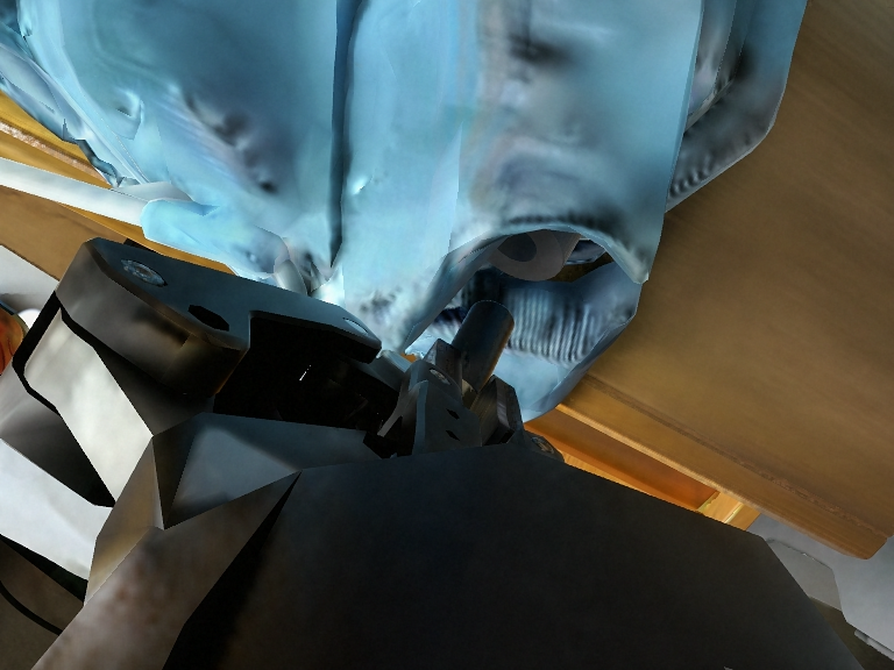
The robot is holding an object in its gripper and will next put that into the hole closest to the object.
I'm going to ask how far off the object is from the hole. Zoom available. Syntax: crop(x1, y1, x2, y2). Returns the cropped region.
crop(380, 120, 640, 380)
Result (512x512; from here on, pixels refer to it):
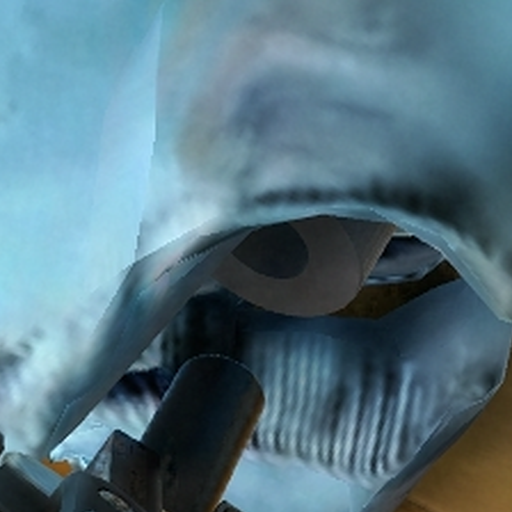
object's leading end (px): [222, 388]
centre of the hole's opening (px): [263, 242]
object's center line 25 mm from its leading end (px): [162, 502]
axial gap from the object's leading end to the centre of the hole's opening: 28 mm
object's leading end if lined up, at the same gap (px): [179, 371]
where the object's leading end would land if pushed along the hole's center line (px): [305, 256]
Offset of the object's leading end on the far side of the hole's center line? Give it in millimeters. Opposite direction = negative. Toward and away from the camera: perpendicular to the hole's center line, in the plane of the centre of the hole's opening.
-3
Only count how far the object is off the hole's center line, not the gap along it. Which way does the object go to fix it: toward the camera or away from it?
Away from the camera, 3 mm.
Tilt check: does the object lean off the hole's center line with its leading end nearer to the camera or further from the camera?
further
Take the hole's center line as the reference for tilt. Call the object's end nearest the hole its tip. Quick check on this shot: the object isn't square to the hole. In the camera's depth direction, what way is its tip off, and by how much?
Away from the camera, 15°
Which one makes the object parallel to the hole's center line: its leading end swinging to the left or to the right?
right
